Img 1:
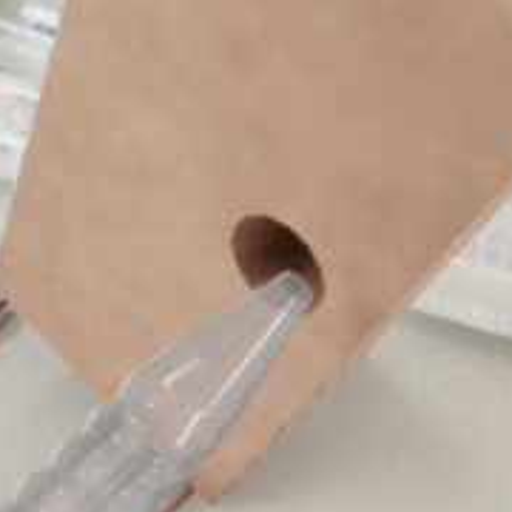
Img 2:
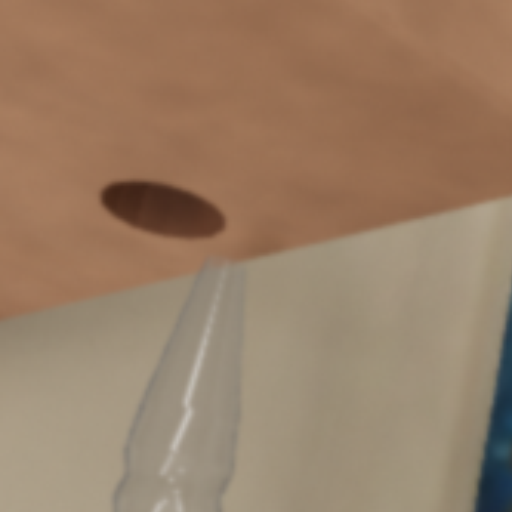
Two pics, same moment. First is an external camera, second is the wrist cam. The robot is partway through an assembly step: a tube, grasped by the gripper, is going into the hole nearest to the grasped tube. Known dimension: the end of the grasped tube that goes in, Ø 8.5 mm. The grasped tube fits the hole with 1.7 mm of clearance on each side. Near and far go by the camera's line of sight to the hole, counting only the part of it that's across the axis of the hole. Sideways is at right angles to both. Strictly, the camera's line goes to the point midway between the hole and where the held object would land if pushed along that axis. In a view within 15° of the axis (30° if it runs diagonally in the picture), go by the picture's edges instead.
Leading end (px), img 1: (296, 286)
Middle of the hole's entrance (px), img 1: (277, 266)
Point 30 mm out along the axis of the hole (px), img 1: (56, 453)
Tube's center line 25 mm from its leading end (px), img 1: (112, 475)
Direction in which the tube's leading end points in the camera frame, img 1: [0.58, -0.62, 0.53]
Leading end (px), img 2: (226, 263)
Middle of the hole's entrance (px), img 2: (162, 210)
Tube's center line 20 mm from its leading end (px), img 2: (173, 485)
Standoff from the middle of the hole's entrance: 5 mm
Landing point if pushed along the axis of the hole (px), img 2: (237, 214)
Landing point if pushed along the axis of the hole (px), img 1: (327, 259)
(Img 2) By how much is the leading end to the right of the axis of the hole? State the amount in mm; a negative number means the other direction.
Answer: 7
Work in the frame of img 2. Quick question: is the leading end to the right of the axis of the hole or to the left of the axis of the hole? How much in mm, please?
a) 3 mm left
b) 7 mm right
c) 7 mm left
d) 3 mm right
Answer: b
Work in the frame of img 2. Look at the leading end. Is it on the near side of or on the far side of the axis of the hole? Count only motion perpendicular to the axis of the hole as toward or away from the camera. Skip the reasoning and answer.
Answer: Near side
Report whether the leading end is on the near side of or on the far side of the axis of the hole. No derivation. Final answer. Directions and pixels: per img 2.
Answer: Near side
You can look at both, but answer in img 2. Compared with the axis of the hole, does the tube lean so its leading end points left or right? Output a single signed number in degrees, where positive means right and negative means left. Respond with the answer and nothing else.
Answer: 0
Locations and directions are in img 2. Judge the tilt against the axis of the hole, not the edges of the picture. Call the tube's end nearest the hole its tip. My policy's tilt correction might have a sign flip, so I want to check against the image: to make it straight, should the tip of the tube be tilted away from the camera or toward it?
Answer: The tip should be tilted away from the camera.
